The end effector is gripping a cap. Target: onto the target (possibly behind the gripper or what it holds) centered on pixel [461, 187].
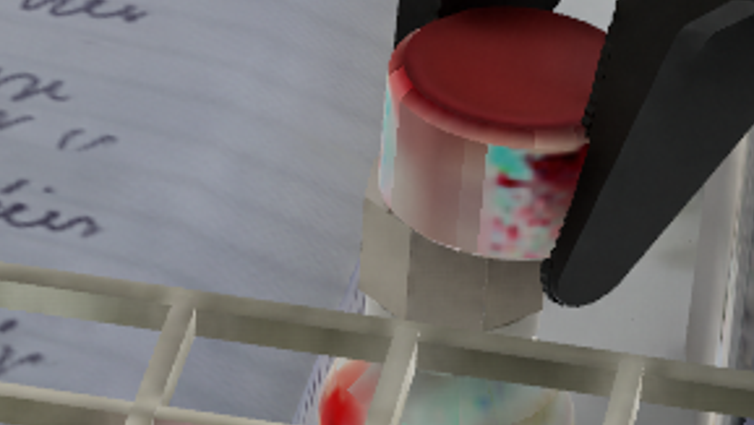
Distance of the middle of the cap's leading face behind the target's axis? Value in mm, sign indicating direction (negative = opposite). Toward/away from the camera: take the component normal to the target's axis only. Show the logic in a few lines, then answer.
Leading end at (507, 193), target at (461, 187)
Gap along the axis ≈ 5.1 mm
Pushed straight on, it lands at (503, 242)
Its miss has a component of 51.8 px toward the viewer
Scale that way ≈ 5.74 px/mm
Offset = 51.8 / 5.74 = 9.0 mm
Final answer: -9.0
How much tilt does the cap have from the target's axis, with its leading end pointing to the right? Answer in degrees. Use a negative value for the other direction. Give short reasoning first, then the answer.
Leading end at (507, 193)
10 mm back along its center line: (517, 96)
If it were straight, that would be at (515, 94)
The difference has a component of 2.8 px to the right
At about 11.56 px/mm, that's 2.8 / 11.56 = 0.2 mm
Its tail end leans asin(0.2 / 10) = 1° that way, so its leading end points to the left
Final answer: -1
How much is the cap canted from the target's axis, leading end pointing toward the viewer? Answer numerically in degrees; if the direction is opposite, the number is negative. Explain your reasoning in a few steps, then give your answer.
If it were straight, the cap would be seen about 59° from end-on
It's seen about 58° from end-on
Its tail end leans 59 - 58 = 1° toward the viewer, so its leading end points away from the viewer
Final answer: -1
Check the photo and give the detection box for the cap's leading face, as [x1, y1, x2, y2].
[378, 124, 637, 263]
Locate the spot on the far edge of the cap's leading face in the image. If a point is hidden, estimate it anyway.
(512, 125)
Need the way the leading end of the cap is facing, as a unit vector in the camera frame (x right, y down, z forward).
[-0.03, 0.84, 0.54]
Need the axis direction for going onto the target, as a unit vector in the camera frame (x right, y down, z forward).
[0.00, 0.86, 0.52]
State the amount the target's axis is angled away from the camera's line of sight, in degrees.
59°
